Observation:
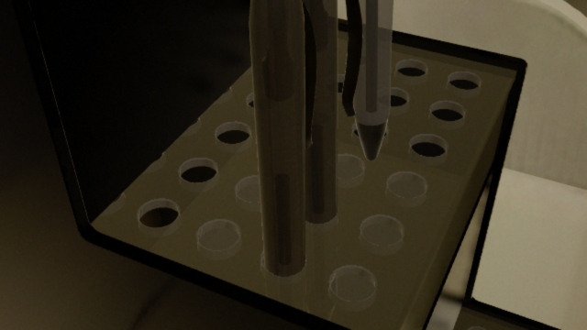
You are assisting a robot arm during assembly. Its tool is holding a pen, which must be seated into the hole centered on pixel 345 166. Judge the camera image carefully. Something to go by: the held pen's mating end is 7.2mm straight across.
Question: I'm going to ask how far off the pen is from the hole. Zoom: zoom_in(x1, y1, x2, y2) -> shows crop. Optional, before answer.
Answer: zoom_in(270, 50, 440, 220)
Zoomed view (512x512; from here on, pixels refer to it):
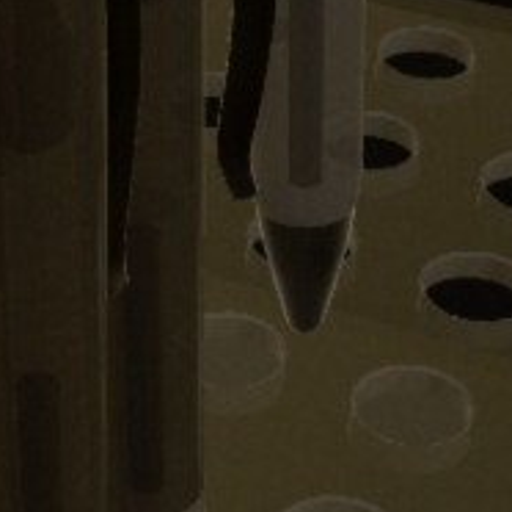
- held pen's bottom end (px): (304, 326)
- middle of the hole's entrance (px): (227, 349)
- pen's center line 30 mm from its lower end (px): (306, 58)
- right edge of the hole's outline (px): (283, 352)
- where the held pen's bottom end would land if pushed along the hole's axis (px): (304, 333)
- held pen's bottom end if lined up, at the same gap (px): (227, 343)
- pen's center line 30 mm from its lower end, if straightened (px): (322, 64)

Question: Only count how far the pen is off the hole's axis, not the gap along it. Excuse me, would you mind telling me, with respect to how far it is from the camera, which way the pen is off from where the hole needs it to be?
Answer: Too far from the camera

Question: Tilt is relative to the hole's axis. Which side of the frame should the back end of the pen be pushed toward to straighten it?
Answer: Right

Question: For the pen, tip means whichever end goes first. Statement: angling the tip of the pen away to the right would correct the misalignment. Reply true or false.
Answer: false

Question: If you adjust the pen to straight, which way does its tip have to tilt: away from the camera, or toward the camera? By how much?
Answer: Away from the camera, 2 degrees

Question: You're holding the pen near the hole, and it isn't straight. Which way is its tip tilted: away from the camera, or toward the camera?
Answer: toward

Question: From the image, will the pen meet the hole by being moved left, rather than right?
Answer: Yes

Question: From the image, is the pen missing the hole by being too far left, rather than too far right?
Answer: No
